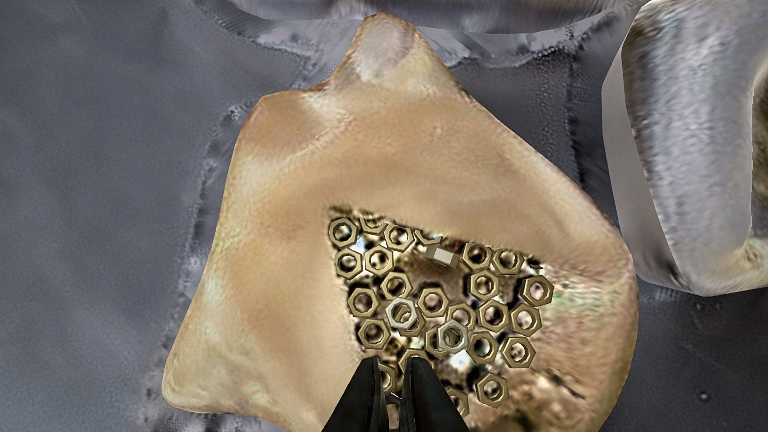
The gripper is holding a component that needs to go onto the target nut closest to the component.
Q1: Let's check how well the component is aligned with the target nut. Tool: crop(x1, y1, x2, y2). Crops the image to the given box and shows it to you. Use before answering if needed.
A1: crop(320, 272, 480, 432)
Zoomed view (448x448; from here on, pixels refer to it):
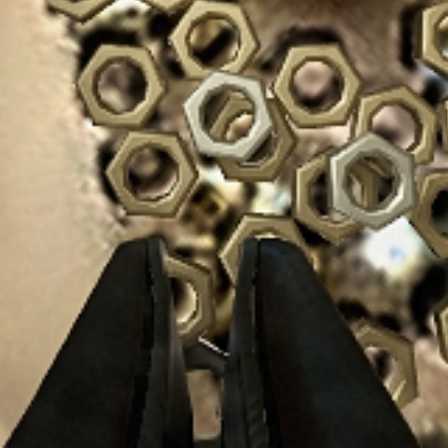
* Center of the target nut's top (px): [267, 260]
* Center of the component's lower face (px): [200, 400]
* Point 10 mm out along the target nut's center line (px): [275, 274]
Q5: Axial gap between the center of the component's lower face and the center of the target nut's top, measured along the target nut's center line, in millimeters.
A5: Unclear from nearly end-on: probably 11 to 25 mm. A look from the side would settle it.
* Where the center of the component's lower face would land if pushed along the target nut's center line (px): [196, 347]
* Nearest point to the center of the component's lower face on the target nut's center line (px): [286, 294]
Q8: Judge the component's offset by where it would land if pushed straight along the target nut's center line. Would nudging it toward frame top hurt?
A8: No
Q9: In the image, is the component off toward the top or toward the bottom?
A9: Bottom
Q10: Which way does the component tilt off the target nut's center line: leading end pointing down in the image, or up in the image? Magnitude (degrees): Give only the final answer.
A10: Down, 7.5°
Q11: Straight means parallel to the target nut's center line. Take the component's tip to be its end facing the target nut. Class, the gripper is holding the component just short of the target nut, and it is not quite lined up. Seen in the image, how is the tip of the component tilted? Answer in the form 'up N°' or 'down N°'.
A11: down 7.5°
